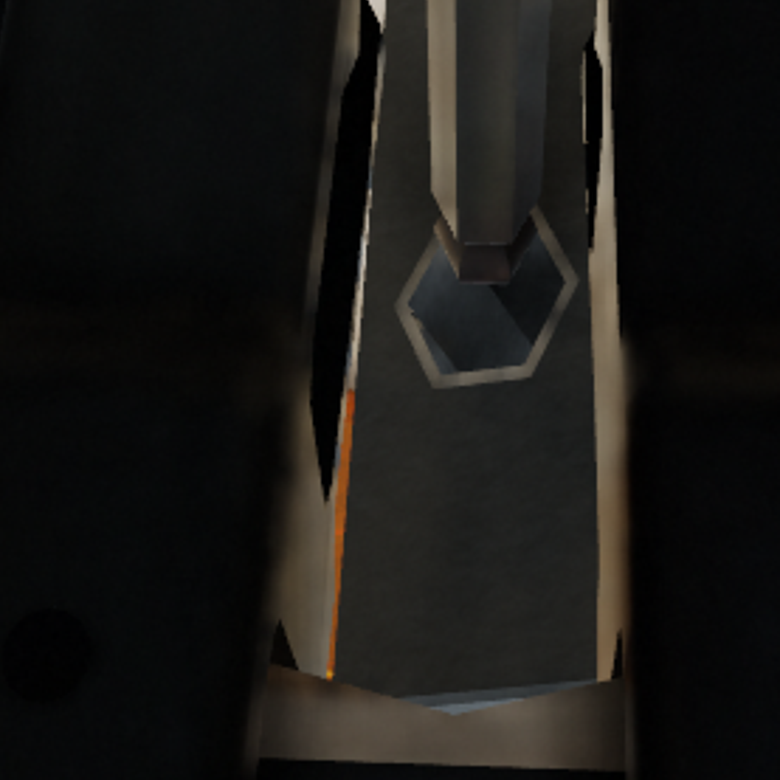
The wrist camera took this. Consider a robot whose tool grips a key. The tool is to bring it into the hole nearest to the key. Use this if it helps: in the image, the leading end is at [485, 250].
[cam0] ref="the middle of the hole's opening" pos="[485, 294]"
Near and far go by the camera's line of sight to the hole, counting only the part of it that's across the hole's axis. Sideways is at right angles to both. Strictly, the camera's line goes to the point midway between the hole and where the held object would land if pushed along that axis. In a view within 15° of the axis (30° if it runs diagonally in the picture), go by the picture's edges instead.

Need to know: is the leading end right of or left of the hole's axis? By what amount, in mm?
2.2 mm right

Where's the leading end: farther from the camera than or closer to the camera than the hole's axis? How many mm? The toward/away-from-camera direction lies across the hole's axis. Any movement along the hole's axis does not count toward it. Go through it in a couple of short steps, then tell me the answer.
Leading end at [485, 250], hole at [485, 294]
Gap along the axis ≈ 1.2 mm
Pushed straight in, it lands at [489, 257]
Its miss has a component of 27.5 px farther from the camera
Scale that way ≈ 9.62 px/mm
Offset = 27.5 / 9.62 = 2.9 mm
Answer: 2.9 mm farther

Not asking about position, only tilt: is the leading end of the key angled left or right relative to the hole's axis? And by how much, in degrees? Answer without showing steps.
15 degrees left

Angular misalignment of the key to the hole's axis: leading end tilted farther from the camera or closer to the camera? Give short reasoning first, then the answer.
Leading end at [485, 250]
30 mm back along its center line: [491, 80]
If it were straight, that would be at [362, 73]
The difference has a component of 66.5 px closer to the camera
At about 10.05 px/mm, that's 66.5 / 10.05 = 6.6 mm
Its tail end leans asin(6.6 / 30) = 13° that way, so its leading end points farther from the camera
Answer: farther
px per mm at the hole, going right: 11.6
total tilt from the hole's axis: 20 degrees
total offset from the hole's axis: 3.6 mm
